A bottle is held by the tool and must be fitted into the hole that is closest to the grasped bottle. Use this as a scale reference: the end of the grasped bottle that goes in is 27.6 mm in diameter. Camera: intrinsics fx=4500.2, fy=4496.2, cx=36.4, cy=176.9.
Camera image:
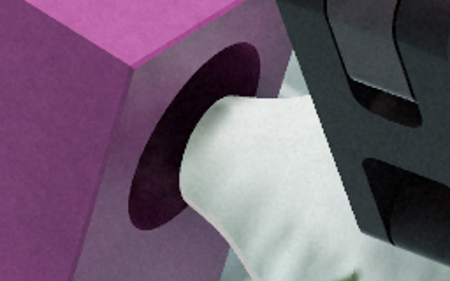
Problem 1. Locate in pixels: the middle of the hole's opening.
(195,136)
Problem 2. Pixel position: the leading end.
(208,148)
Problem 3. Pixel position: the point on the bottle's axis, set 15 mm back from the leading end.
(295,185)
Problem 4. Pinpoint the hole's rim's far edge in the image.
(226,156)
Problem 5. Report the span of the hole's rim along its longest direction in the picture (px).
217
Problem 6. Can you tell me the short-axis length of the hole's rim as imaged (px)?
77
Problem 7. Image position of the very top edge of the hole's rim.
(252,44)
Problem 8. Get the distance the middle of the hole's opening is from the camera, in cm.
64.9 cm
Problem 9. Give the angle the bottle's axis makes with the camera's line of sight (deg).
64
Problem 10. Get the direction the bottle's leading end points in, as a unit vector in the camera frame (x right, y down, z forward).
[-0.81, -0.35, 0.47]
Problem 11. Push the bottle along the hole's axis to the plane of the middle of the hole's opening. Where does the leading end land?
(199,143)
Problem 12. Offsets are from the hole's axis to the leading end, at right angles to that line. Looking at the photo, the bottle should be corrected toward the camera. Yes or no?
Yes
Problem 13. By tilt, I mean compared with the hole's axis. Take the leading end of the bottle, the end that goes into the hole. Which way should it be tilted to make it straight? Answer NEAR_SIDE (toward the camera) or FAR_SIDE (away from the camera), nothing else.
NEAR_SIDE
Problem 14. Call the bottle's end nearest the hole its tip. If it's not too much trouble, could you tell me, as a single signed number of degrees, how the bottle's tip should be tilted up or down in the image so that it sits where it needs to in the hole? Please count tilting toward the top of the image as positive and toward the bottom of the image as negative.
+8°
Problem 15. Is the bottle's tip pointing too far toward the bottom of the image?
Yes
